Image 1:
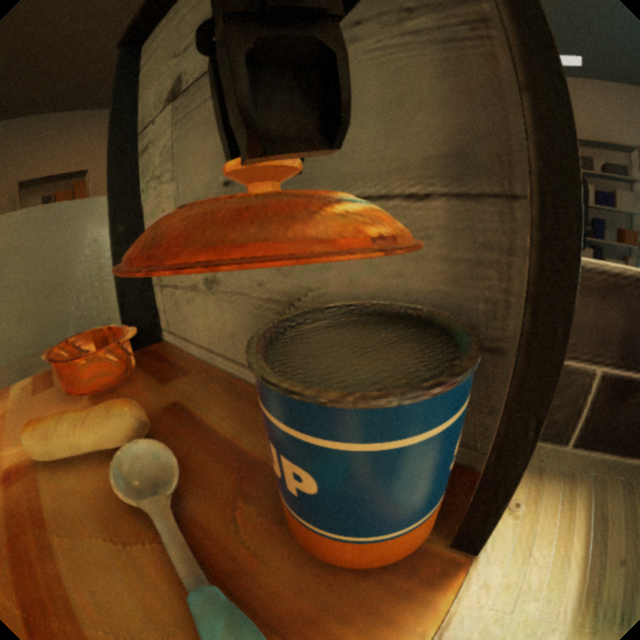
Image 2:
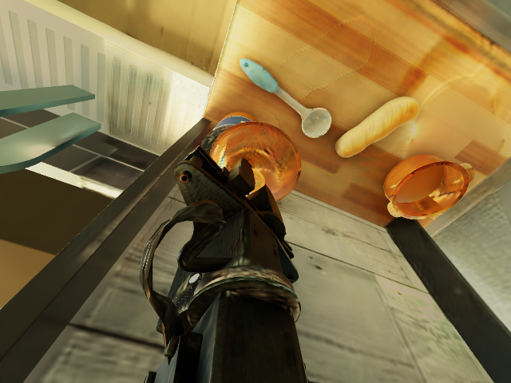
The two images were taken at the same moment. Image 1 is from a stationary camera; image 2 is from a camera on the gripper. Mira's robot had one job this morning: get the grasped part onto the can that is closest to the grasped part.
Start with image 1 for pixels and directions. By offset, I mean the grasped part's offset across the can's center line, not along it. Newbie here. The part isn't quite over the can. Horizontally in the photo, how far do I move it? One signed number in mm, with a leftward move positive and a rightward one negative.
-25.3 mm
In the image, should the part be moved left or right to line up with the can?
Right
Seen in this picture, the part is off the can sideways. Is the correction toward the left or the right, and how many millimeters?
Toward the right, 25.3 mm
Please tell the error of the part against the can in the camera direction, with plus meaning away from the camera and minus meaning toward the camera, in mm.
+4.7 mm
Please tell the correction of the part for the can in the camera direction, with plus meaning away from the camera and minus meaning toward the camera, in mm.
-4.7 mm
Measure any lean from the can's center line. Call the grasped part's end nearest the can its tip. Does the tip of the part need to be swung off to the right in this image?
Yes.
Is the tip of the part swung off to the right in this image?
No.
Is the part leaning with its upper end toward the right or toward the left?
Its upper end is leaning toward the right.
